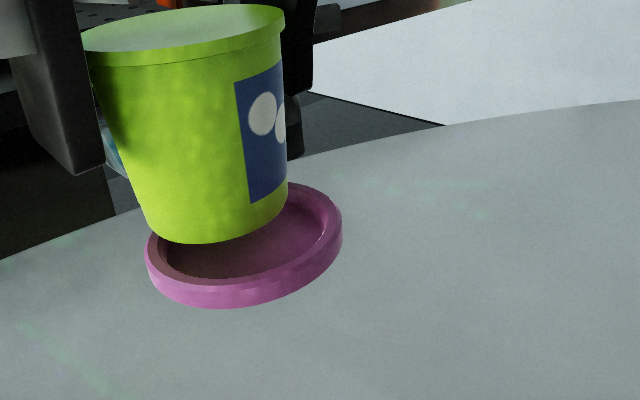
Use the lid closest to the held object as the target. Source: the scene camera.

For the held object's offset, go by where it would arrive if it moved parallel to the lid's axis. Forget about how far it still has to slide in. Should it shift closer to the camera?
Yes
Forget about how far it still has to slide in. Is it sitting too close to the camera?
No
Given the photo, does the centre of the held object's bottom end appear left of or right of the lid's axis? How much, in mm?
5.1 mm left
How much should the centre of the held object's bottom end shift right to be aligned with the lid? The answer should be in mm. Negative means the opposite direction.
+5.1
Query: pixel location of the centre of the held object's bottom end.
(219, 206)
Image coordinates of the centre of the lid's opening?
(243, 225)
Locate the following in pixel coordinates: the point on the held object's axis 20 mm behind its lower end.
(205, 134)
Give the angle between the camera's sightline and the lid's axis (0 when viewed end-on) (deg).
61
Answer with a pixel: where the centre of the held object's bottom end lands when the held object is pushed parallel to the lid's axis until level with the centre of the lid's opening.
(220, 212)
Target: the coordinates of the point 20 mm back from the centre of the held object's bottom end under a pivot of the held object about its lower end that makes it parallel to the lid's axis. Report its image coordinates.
(205, 134)
